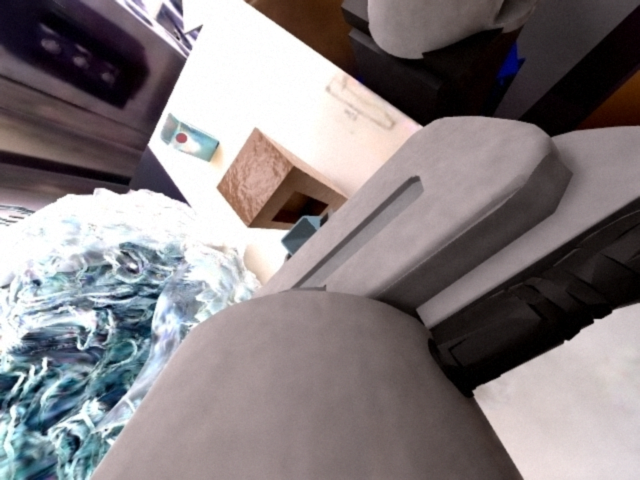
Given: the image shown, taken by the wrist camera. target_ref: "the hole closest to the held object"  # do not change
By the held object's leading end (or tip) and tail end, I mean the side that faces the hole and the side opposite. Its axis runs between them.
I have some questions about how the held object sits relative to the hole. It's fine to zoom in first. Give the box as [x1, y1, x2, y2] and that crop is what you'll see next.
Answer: [230, 170, 360, 300]
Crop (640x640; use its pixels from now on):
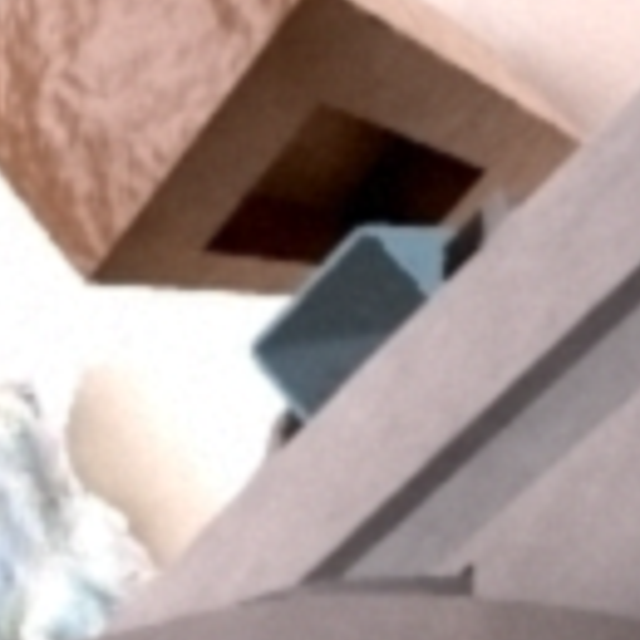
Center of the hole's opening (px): (365,204)
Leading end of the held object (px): (391,278)
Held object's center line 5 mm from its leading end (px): (409,298)
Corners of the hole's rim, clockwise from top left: (320,101), (488,169), (396,274), (201,251)
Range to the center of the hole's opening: 19.1 cm
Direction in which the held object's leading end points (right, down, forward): [-0.65, -0.74, 0.17]
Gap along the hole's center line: 13.9 mm
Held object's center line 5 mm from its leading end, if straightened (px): (408,298)
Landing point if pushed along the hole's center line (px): (345,227)

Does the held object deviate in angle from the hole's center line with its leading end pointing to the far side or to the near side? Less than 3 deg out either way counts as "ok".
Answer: Near side

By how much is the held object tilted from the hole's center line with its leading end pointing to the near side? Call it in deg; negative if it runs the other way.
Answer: 6

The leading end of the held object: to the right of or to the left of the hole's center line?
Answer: Left

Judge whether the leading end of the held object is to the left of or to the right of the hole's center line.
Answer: Left

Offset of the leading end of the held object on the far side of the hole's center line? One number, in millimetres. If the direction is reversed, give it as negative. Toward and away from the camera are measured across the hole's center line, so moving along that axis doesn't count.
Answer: 1.5
